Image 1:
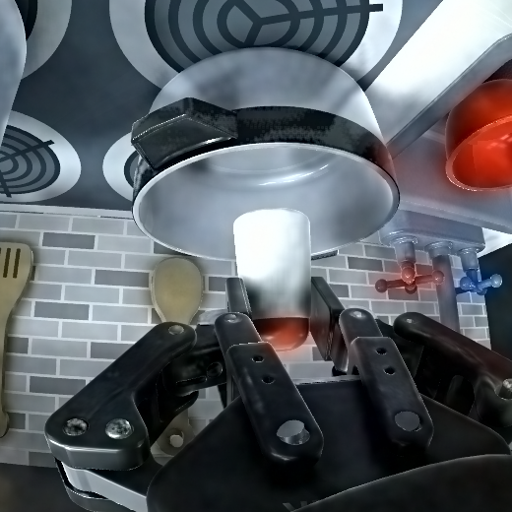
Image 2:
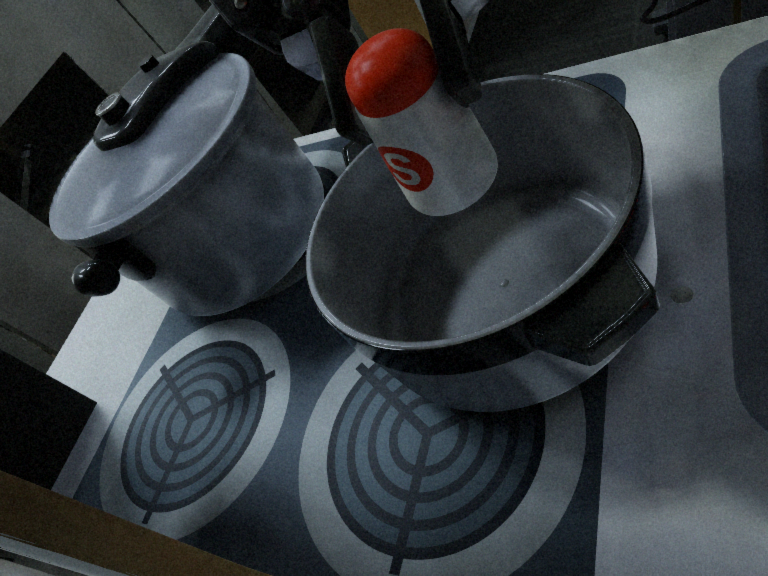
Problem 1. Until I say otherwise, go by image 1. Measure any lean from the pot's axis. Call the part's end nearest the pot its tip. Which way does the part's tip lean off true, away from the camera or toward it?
Toward
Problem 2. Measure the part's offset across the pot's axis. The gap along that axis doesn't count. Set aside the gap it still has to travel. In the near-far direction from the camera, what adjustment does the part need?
Move it farther from the camera.
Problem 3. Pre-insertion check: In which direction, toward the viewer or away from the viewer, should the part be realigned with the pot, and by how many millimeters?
Away from the viewer, 5.2 mm
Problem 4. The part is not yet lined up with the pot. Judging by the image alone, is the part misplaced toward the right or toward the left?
Toward the right
